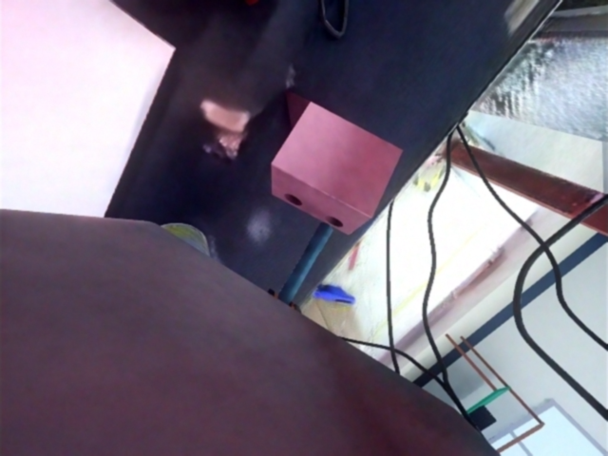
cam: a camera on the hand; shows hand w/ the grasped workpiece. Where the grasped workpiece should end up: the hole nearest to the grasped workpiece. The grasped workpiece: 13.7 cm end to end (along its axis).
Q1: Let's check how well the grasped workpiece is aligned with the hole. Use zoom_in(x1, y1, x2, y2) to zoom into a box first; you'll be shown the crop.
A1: zoom_in(290, 190, 390, 290)
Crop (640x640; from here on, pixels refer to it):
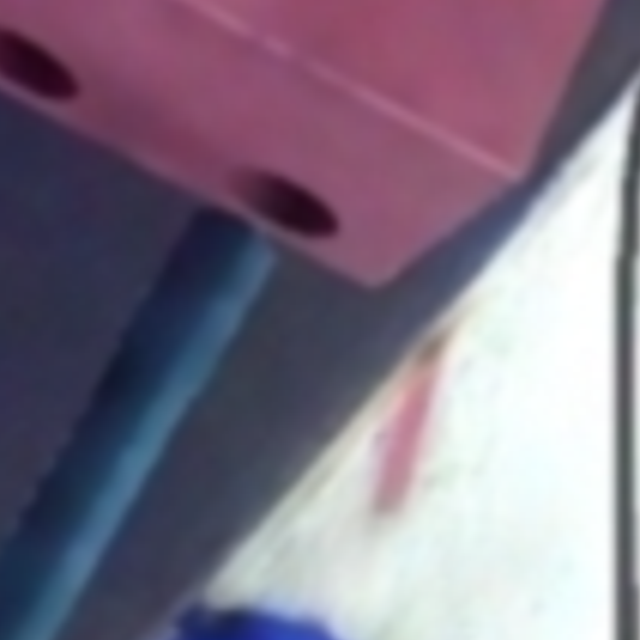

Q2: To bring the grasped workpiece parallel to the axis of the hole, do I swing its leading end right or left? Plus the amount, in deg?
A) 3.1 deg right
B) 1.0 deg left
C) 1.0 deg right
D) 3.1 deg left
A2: D

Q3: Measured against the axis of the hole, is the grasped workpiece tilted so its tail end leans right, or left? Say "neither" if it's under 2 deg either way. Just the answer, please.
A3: left

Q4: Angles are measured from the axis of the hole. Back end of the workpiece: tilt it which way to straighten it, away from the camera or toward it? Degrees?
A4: Away from the camera, 4.9°

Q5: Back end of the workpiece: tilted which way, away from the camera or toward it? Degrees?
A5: Toward the camera, 4.9°

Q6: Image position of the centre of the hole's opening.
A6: x=279, y=202

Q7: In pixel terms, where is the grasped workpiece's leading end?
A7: x=238, y=228

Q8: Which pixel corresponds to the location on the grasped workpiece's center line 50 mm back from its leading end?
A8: x=21, y=600

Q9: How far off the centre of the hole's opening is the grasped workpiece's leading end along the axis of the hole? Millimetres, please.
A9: 5.4 mm

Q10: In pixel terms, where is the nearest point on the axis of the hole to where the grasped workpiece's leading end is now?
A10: x=260, y=240

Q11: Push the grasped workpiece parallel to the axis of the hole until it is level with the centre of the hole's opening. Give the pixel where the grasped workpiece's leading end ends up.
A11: x=257, y=190

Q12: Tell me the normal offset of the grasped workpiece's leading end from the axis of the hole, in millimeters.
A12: 3.0 mm
